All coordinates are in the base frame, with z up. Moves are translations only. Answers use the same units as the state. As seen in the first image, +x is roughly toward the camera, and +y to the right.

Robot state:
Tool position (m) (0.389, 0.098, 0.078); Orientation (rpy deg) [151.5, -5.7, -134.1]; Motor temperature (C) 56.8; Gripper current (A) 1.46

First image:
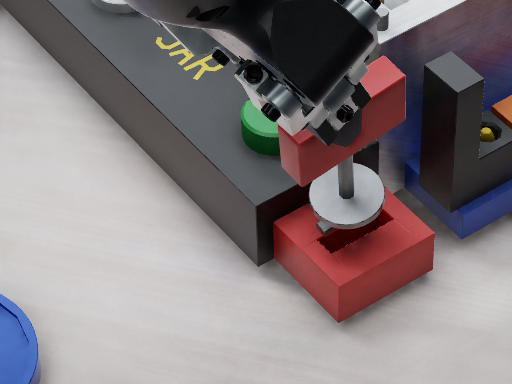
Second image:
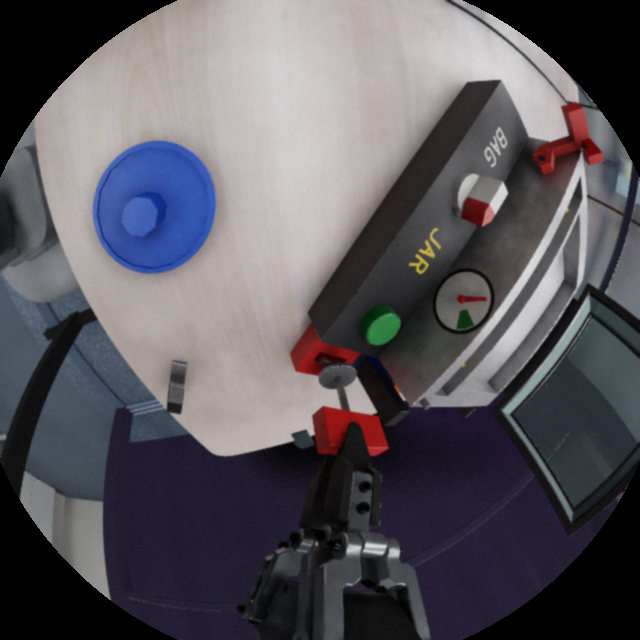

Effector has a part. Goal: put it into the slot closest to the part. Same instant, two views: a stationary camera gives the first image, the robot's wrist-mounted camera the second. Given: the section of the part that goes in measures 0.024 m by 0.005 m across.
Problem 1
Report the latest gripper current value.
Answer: 1.46 A
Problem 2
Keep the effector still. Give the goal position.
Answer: (0.389, 0.098, 0.078)
